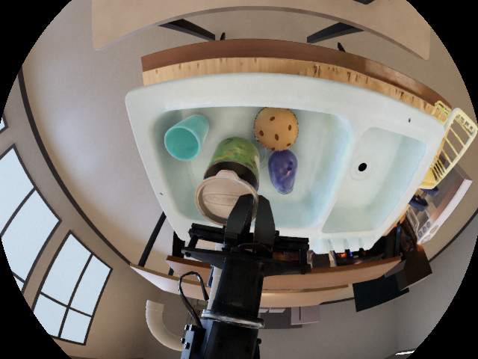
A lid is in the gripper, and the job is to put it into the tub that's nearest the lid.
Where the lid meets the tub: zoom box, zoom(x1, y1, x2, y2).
zoom(190, 150, 290, 250)
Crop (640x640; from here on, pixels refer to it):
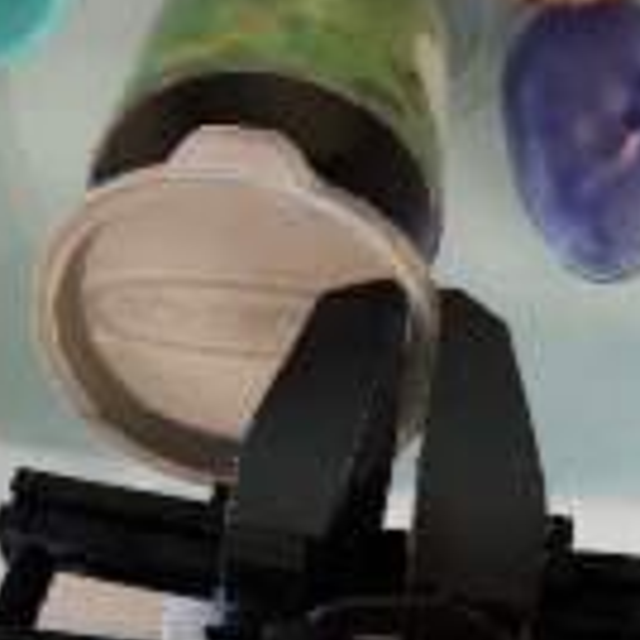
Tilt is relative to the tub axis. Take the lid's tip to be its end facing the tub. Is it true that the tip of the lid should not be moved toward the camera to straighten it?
No
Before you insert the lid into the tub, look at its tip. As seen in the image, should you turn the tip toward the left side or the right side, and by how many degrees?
The left side, 3.0 degrees
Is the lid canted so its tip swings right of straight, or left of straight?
Right
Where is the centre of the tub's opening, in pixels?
(262, 216)
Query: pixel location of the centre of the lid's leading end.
(244, 309)
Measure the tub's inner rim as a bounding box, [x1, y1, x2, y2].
[97, 70, 433, 334]
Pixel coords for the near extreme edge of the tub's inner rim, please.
(294, 76)
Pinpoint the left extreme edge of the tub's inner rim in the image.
(96, 176)
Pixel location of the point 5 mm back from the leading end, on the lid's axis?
(238, 328)
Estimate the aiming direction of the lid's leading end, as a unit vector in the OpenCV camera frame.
[0.14, -0.50, 0.86]
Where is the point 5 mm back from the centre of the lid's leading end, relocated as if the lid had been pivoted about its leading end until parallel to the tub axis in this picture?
(239, 332)
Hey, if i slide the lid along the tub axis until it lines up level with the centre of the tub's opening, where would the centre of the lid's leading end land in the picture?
(265, 218)
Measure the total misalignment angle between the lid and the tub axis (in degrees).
9.3
